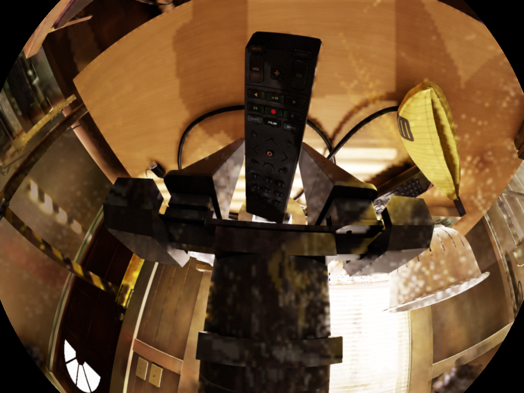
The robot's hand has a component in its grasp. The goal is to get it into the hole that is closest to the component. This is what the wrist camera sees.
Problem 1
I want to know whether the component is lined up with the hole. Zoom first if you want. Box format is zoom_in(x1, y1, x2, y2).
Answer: zoom_in(180, 70, 360, 250)
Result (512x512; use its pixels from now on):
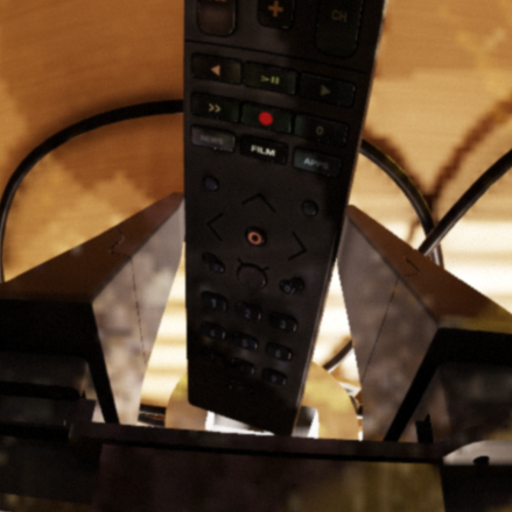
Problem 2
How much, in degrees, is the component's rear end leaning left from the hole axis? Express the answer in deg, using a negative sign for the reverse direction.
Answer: 1.2
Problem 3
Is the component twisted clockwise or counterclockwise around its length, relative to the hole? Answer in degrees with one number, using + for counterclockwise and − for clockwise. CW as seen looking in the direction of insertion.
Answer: -12.5
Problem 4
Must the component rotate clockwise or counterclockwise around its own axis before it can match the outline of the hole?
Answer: Counterclockwise
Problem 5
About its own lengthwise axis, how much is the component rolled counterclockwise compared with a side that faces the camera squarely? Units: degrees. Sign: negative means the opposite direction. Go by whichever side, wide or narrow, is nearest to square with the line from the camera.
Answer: -15.2
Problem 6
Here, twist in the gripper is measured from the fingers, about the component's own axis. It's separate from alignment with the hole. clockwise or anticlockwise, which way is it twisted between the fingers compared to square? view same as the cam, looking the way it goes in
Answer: clockwise
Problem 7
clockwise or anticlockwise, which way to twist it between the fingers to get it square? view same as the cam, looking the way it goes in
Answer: anticlockwise
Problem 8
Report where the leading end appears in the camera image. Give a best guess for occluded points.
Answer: [244, 406]
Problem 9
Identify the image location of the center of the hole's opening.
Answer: [263, 419]
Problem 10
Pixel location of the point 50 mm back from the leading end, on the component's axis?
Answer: [254, 321]
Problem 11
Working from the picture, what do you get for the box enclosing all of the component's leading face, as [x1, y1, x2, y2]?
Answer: [189, 378, 296, 439]
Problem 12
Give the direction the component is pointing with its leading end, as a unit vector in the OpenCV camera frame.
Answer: [-0.05, 0.64, 0.77]
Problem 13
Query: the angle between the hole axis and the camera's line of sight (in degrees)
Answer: 33.9°
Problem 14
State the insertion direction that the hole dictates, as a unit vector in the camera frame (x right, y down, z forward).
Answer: [-0.07, 0.63, 0.77]
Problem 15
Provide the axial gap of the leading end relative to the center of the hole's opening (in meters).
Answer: 0.0088 m
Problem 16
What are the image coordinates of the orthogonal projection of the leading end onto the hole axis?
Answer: [266, 407]
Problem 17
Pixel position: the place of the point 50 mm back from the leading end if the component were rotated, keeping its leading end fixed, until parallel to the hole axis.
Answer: [257, 322]
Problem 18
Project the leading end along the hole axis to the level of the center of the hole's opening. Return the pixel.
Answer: [243, 418]
